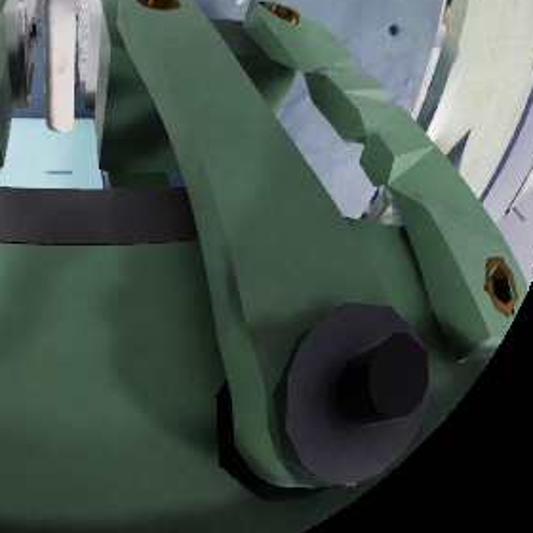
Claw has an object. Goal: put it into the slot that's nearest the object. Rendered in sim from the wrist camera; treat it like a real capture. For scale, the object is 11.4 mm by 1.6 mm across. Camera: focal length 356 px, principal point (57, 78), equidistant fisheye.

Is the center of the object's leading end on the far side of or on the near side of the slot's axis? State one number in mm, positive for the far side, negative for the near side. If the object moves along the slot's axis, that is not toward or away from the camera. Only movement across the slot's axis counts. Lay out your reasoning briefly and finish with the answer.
Leading end at (59, 132), slot at (58, 172)
Gap along the axis ≈ 25.2 mm
Pushed straight in, it lands at (59, 177)
Its miss has a component of 4.7 px to the near side
Scale that way ≈ 1.39 px/mm
Offset = 4.7 / 1.39 = 3.4 mm
Answer: -3.4
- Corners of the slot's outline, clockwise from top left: (44, 170), (71, 170), (72, 174), (44, 174)
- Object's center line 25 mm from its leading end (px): (59, 78)
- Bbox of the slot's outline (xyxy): [44, 170, 72, 174]
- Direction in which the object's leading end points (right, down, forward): [0.00, 0.90, 0.43]
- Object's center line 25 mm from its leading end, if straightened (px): (59, 78)
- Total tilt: 0°
